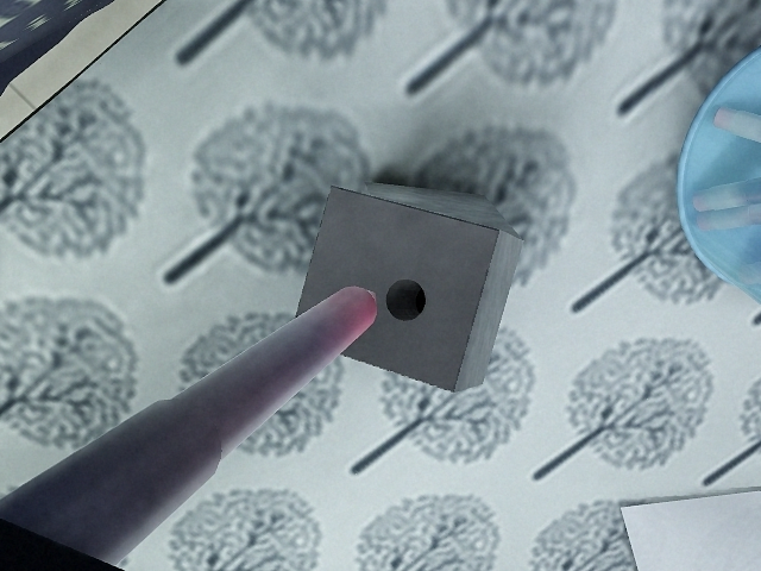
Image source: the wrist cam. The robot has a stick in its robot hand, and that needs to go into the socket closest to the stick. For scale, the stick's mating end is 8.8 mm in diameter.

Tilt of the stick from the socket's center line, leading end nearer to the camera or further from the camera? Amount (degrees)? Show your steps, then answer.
Leading end at (371, 296)
50 mm back along its center line: (304, 347)
If it were straight, that would be at (258, 287)
The difference has a component of 46.3 px nearer to the camera
At about 6.01 px/mm, that's 46.3 / 6.01 = 7.7 mm
Its rear end leans asin(7.7 / 50) = 9° that way, so its leading end points further from the camera
So: Further, 9 degrees
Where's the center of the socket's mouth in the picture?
(405, 300)
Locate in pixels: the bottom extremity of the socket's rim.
(404, 320)
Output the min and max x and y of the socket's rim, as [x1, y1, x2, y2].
[385, 279, 425, 320]
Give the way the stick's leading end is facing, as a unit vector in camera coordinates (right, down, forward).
[0.19, -0.14, 0.97]
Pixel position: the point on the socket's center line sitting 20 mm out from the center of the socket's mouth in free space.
(376, 297)
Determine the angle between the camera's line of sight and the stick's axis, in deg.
15 degrees
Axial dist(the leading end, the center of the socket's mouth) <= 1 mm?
No
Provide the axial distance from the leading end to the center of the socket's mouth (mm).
22.6 mm
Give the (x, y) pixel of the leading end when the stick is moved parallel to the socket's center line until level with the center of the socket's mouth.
(404, 298)
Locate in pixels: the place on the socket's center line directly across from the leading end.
(371, 297)
